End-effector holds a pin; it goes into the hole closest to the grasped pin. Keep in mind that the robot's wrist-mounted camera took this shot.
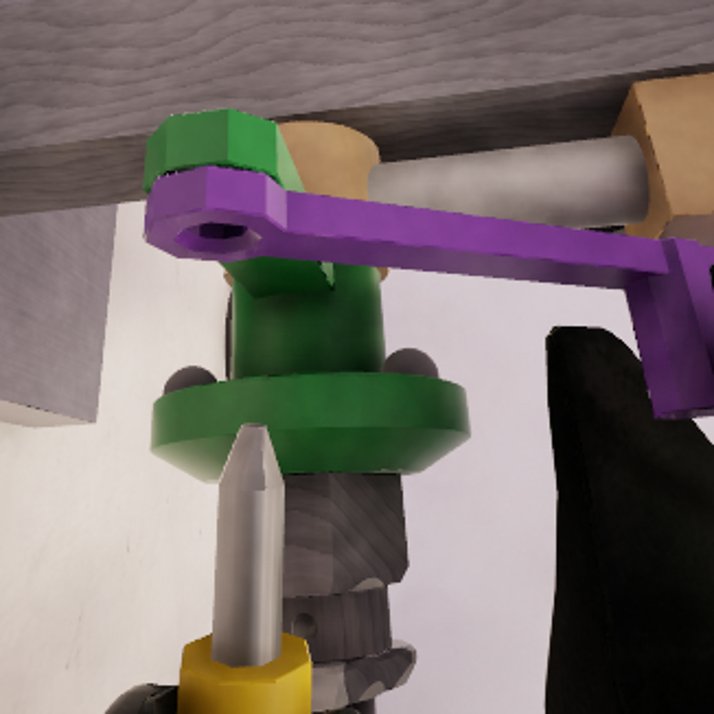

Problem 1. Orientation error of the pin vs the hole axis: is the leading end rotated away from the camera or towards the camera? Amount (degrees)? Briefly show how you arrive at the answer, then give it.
If it were straight, the pin would be seen about 84° from end-on
It's seen about 96° from end-on
Its tail end leans 96 - 84 = 12° away from the camera, so its leading end points towards the camera
Final answer: Towards, 12 degrees

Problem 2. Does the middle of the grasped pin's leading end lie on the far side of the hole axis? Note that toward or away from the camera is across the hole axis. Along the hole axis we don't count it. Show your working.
Leading end at (253, 424), hole at (217, 238)
Gap along the axis ≈ 23.5 mm
Pushed straight in, it lands at (254, 225)
Its miss has a component of 12.6 px towards the camera
Scale that way ≈ 2.82 px/mm
Offset = 12.6 / 2.82 = 4.5 mm
Final answer: No

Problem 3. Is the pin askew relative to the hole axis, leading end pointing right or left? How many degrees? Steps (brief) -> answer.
Leading end at (253, 424)
20 mm back along its center line: (246, 629)
If it were straight, that would be at (252, 640)
The difference has a component of 4.7 px left
At about 10.02 px/mm, that's 4.7 / 10.02 = 0.5 mm
Its tail end leans asin(0.5 / 20) = 1° that way, so its leading end points right
Final answer: Right, 1 degree
